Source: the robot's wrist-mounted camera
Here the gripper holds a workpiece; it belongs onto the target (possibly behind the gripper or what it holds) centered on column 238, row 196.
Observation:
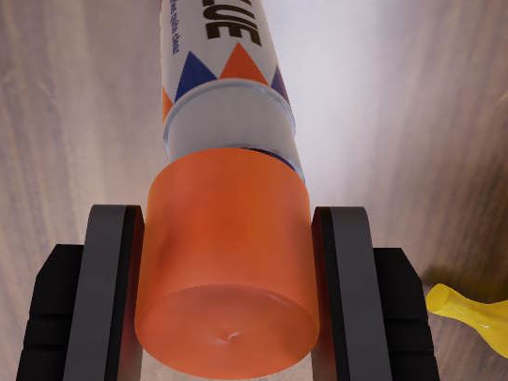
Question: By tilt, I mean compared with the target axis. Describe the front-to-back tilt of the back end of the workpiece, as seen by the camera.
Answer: Leaning away from the camera
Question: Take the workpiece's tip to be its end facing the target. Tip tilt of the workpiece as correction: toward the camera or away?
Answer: As correction, the tip should be tilted 3° away from the camera.
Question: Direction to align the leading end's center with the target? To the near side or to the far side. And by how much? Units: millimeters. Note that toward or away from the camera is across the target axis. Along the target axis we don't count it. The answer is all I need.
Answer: Far side, 5 mm
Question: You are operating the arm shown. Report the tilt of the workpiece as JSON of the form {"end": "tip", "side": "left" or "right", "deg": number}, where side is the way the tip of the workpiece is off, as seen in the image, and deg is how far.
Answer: {"end": "tip", "side": "right", "deg": 6}
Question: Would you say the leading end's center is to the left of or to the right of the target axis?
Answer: Left
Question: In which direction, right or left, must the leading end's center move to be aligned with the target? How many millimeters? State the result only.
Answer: Right, 2 mm
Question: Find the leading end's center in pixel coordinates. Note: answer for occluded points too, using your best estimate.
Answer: (228, 205)
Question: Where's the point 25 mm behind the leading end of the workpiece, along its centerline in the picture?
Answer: (226, 339)
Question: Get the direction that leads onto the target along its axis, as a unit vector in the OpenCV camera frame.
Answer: [-0.07, -0.63, 0.77]
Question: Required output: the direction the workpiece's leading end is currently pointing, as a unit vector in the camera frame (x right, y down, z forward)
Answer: [0.03, -0.68, 0.74]
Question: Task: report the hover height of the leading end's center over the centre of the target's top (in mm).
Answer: 7 mm
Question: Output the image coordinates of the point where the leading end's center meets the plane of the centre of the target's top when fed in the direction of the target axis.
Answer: (224, 176)
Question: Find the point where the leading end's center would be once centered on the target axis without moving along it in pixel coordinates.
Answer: (242, 225)
